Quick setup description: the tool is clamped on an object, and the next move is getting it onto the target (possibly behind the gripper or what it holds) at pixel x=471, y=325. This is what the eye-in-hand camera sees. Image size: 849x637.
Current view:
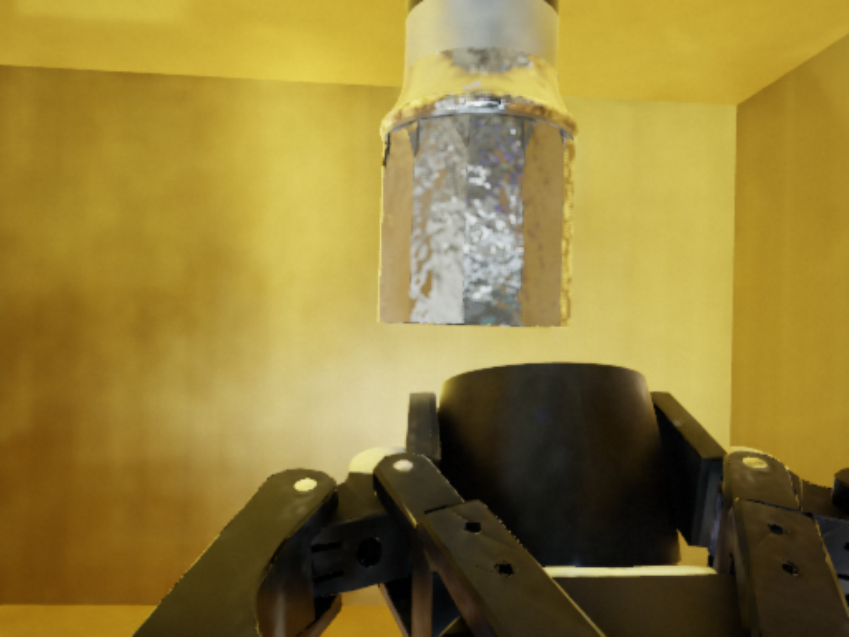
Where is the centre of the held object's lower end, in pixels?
(540, 382)
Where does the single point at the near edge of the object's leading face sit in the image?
(545, 361)
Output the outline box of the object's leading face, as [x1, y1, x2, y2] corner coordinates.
[441, 361, 645, 397]
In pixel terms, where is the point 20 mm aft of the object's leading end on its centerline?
(545, 462)
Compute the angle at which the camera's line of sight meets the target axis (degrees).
89
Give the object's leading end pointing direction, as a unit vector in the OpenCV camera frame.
[-0.01, -0.96, 0.28]
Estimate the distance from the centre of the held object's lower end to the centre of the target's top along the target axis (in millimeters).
14
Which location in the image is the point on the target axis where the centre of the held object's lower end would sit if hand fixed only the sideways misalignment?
(469, 379)
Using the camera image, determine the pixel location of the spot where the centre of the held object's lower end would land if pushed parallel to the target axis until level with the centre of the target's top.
(542, 327)
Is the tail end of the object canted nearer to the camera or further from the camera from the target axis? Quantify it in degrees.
15° nearer
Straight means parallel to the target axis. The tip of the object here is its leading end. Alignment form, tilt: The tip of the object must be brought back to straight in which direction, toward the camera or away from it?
The tip must be brought back 15° toward the camera.
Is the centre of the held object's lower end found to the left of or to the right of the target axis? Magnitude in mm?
18 mm right
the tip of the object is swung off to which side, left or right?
left
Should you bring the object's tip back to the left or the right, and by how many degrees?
The right, 4°
